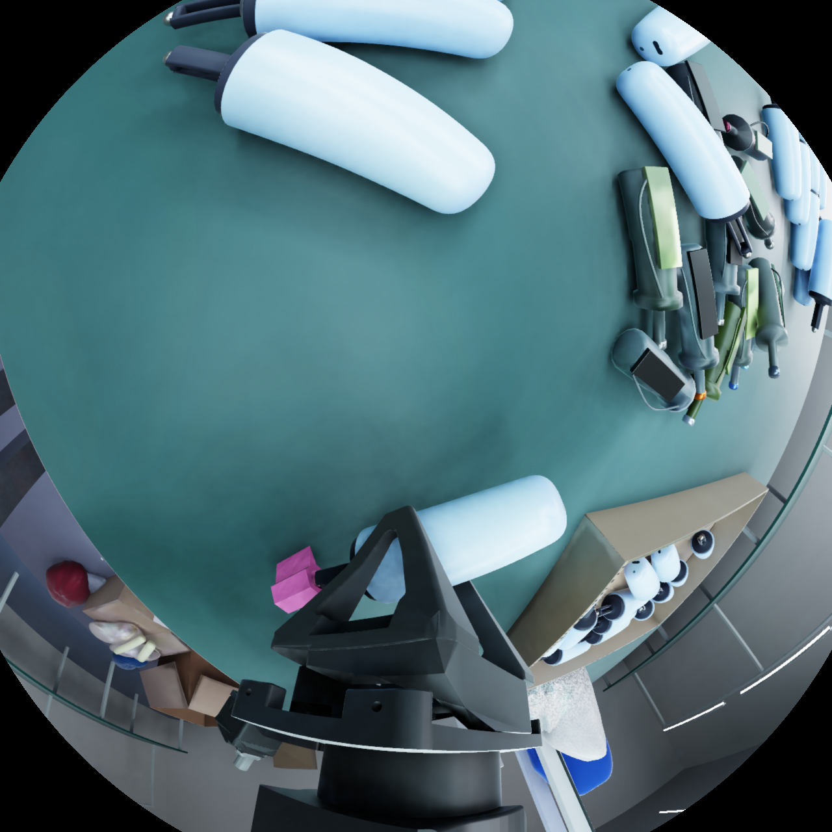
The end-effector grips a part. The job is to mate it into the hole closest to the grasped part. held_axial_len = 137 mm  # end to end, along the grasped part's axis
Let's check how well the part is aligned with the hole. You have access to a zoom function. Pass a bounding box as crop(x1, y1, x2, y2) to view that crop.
crop(270, 540, 370, 640)
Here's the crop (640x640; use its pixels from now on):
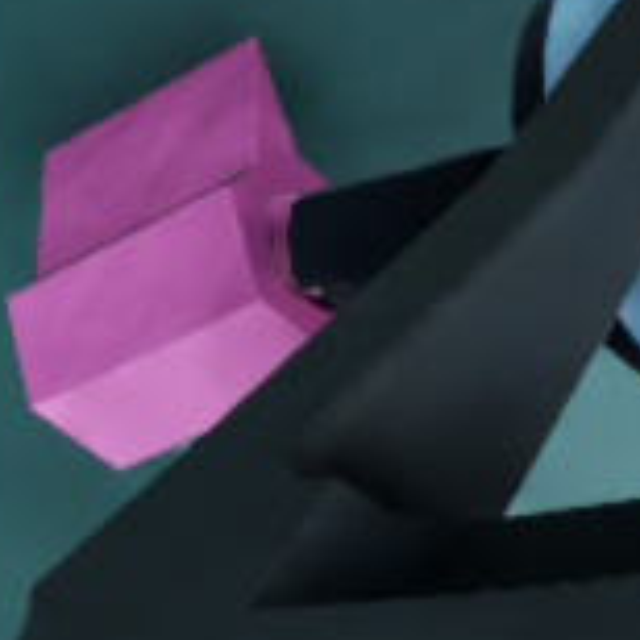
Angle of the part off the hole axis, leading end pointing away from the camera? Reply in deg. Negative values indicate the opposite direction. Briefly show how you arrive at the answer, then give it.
If it were straight, the part would be seen about 54° from end-on
It's seen about 48° from end-on
Its tail end leans 54 - 48 = 6° towards the camera, so its leading end points away from the camera
Answer: 6
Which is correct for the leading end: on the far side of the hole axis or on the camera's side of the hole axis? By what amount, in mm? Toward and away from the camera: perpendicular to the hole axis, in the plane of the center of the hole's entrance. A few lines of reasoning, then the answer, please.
Leading end at [283, 263], hole at [315, 254]
Gap along the axis ≈ 0.2 mm
Pushed straight in, it lands at [281, 263]
Its miss has a component of 33.8 px towards the camera
Scale that way ≈ 6.28 px/mm
Offset = 33.8 / 6.28 = 5.4 mm
Answer: 5.4 mm to the camera's side
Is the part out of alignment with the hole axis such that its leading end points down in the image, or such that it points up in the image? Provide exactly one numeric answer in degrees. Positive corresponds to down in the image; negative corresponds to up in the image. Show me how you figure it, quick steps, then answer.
Leading end at [283, 263]
10 mm back along its center line: [367, 244]
If it were straight, that would be at [364, 222]
The difference has a component of 21.1 px down in the image
At about 11.51 px/mm, that's 21.1 / 11.51 = 1.8 mm
Its tail end leans asin(1.8 / 10) = 10° that way, so its leading end points up in the image
Answer: -10
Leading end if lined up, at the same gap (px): [316, 253]
